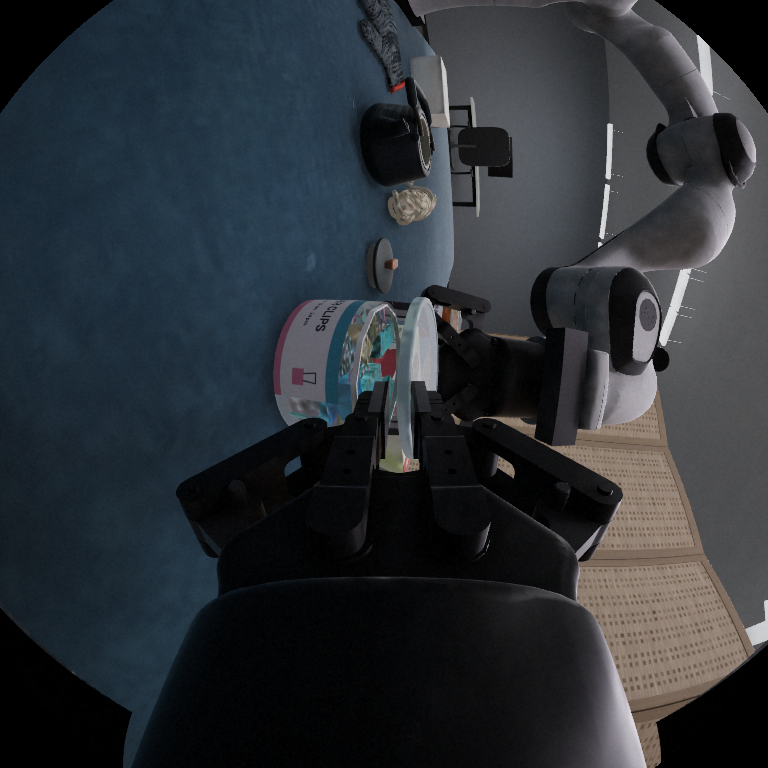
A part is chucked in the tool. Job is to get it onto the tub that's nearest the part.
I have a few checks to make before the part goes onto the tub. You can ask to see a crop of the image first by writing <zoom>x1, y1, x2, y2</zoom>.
<zoom>260, 250, 550, 540</zoom>
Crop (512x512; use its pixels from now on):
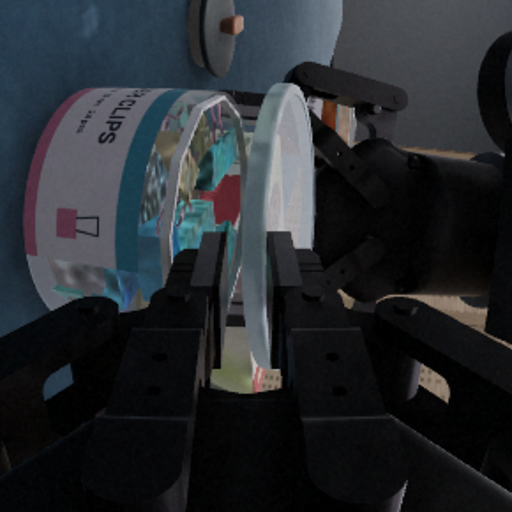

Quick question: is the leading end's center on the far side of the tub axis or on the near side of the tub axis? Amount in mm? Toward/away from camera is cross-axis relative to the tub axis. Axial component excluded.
Unclear from this view: probably between 14 mm to the near side and 4 mm to the near side. A closer look or another angle would help.

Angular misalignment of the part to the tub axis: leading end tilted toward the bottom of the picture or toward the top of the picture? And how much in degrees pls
down, 2.9 degrees

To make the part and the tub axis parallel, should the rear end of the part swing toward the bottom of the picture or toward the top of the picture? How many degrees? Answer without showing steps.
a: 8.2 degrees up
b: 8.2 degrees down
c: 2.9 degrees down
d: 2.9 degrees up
c
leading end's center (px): [278, 226]
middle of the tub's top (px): [217, 221]
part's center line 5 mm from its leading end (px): [292, 227]
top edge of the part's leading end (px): [285, 88]
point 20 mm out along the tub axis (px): [268, 226]
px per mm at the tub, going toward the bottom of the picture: 2.6

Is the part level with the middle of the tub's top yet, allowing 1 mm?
no
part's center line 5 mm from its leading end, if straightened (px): [292, 228]
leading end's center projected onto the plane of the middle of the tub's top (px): [213, 219]
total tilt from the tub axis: 2.9 degrees
